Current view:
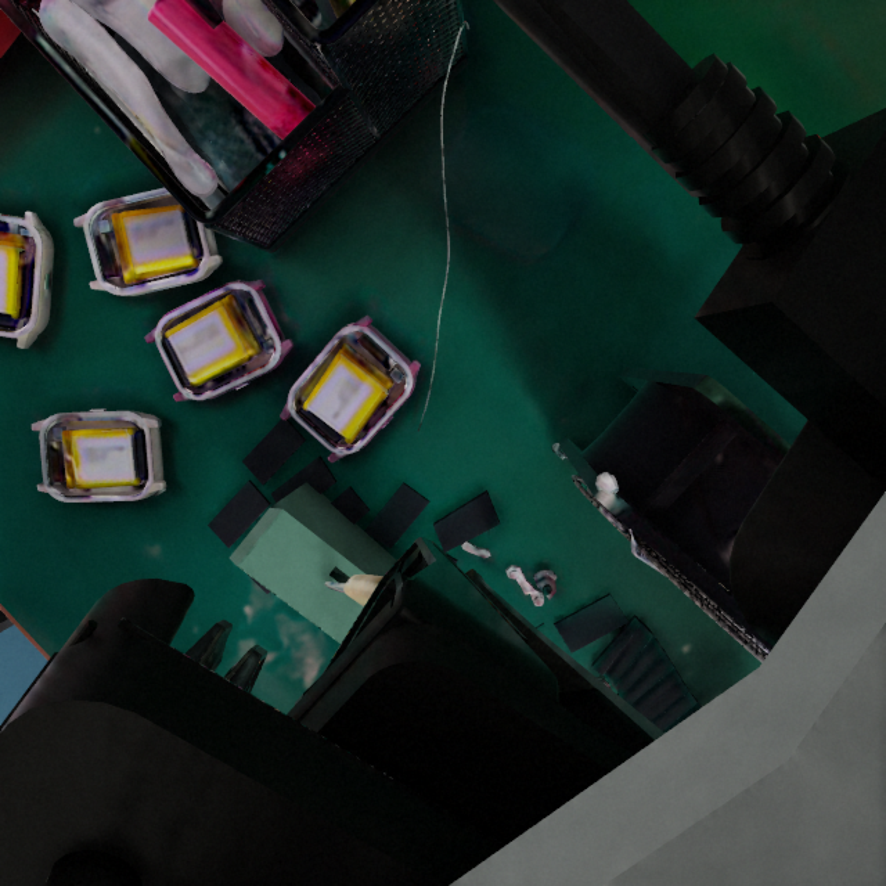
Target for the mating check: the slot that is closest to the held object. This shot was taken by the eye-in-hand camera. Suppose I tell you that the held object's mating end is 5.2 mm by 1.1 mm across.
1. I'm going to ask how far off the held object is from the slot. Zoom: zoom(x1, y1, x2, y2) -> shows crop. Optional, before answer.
zoom(270, 530, 410, 670)
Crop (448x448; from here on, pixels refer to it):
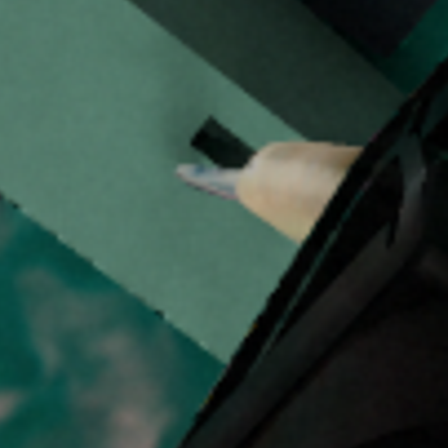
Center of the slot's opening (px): (229, 153)
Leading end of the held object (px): (188, 177)
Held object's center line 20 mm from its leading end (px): (241, 187)
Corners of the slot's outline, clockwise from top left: (209, 115), (270, 162), (248, 190), (188, 143)
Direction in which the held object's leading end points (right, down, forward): [-0.36, 0.13, 0.92]
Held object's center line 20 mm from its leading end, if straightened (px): (233, 202)
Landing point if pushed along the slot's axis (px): (185, 175)

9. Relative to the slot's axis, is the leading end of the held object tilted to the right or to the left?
Left

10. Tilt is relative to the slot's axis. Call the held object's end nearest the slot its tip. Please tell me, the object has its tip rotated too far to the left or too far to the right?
Too far to the left.

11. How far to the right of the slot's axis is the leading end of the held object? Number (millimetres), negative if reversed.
-4

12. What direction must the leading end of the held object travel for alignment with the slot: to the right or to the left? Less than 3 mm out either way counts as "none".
Right

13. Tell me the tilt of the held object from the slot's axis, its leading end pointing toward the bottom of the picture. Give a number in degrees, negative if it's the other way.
3

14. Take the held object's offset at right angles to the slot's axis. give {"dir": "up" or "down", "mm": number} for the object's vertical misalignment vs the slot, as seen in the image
{"dir": "down", "mm": 2}

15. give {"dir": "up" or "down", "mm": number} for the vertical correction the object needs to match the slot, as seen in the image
{"dir": "up", "mm": 2}
